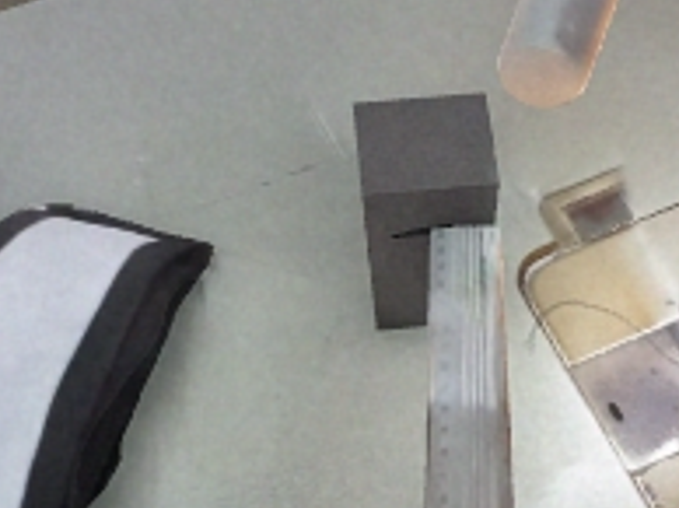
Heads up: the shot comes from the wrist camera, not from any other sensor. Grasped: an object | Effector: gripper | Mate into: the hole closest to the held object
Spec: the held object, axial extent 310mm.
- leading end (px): (465, 228)
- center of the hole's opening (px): (427, 231)
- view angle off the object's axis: 35°
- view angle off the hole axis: 48°
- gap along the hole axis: 2.5 mm
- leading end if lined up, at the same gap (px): (427, 236)
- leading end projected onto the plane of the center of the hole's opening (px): (464, 223)
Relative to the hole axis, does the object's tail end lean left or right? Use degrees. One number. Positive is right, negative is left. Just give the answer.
-5
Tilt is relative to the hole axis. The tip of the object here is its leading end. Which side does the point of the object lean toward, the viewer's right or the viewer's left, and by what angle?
The viewer's right, 5°
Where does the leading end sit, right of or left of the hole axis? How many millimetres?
right, 16.0 mm
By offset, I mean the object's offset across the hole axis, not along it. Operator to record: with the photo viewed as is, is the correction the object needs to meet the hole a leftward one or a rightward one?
Leftward
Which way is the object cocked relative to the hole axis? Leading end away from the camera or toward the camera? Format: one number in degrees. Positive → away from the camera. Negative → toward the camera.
13
